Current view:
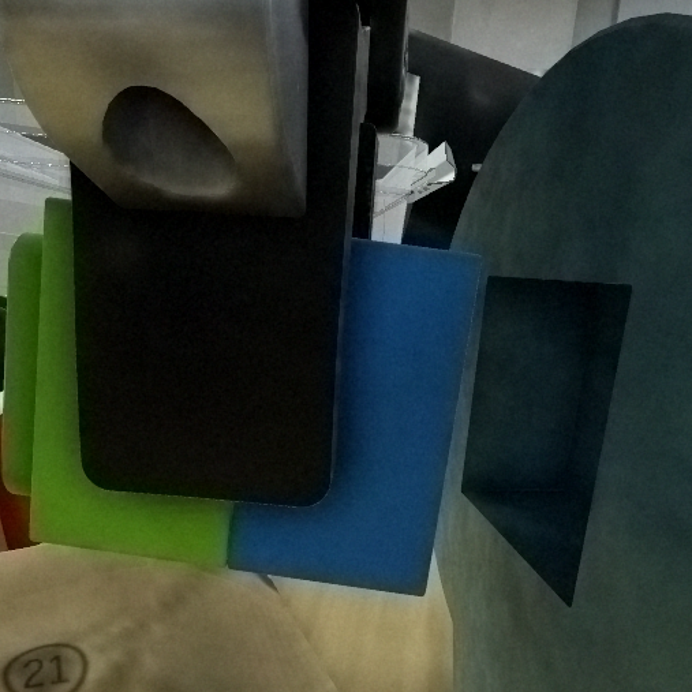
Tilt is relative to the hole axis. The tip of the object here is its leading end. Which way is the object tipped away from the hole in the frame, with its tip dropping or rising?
dropping
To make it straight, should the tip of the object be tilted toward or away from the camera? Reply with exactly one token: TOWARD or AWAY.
AWAY
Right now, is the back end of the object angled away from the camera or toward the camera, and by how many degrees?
Away from the camera, 11 degrees
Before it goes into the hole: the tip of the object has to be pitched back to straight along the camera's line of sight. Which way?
Away from the lens
